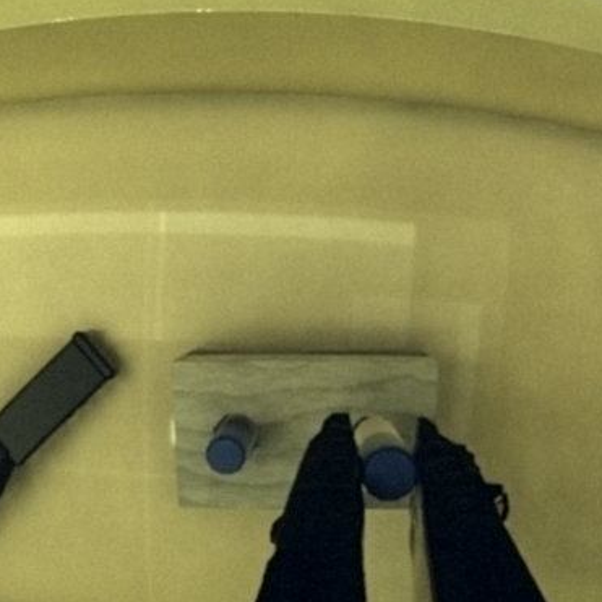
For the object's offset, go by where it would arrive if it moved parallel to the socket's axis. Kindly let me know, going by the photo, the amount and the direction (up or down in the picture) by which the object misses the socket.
Up, 3 mm
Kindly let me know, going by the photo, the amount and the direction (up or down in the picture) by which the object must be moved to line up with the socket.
Down, 3 mm
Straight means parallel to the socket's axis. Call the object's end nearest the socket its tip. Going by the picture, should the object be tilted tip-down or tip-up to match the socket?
tip-up
